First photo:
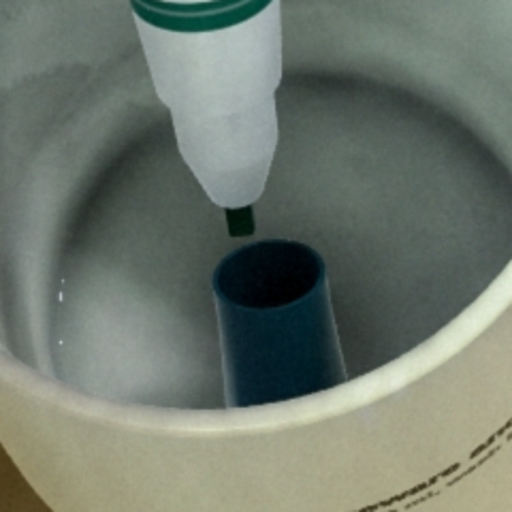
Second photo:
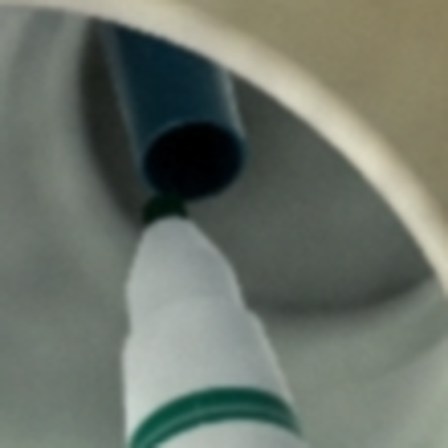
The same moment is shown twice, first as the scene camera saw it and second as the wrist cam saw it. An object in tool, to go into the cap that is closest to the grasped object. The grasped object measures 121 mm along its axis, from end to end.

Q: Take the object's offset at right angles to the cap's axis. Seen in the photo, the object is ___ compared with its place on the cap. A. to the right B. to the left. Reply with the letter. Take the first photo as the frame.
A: B

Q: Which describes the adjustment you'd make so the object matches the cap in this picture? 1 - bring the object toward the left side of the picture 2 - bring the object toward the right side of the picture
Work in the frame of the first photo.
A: 2

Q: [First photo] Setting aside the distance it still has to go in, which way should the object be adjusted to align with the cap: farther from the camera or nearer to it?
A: Farther

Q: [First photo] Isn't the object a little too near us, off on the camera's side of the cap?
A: Yes
